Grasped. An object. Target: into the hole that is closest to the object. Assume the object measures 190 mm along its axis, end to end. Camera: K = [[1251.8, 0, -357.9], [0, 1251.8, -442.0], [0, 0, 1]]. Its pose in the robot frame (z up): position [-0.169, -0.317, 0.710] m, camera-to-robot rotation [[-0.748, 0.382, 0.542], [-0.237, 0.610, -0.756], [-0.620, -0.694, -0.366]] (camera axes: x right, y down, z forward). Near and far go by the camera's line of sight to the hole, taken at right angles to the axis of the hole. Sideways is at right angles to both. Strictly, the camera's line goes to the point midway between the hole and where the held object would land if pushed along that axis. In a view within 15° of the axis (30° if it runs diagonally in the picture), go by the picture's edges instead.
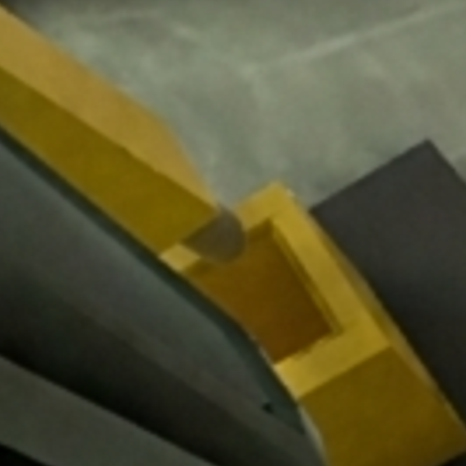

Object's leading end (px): (227, 240)
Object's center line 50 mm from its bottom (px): (45, 125)
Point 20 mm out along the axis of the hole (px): (187, 233)
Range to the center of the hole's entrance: 22.6 cm
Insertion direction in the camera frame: [0.62, 0.69, 0.37]
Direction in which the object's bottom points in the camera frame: [0.69, 0.55, 0.47]
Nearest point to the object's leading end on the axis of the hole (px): (243, 293)
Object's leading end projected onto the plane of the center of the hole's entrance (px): (235, 249)
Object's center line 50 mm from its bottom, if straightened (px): (57, 54)

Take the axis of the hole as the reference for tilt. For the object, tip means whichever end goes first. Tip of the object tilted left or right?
Right

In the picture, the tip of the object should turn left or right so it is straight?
left

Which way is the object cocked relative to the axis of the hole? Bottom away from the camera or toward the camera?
Away

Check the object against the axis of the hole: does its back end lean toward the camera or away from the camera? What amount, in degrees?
Toward, 7°

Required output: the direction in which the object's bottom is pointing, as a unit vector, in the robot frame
[-0.05, -0.18, -0.98]

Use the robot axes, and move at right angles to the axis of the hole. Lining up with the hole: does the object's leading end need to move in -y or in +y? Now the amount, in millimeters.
+y, 7 mm

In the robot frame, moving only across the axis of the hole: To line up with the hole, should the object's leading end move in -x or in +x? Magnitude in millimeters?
-x, 1 mm

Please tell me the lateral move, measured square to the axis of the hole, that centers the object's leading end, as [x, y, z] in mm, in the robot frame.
[-1.5, 7.5, 0.0]

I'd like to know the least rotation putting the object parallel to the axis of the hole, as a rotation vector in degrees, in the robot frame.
[11, -3, 0]

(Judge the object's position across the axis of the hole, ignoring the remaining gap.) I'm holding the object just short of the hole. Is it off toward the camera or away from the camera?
It's off away from the camera.
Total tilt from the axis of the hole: 11°
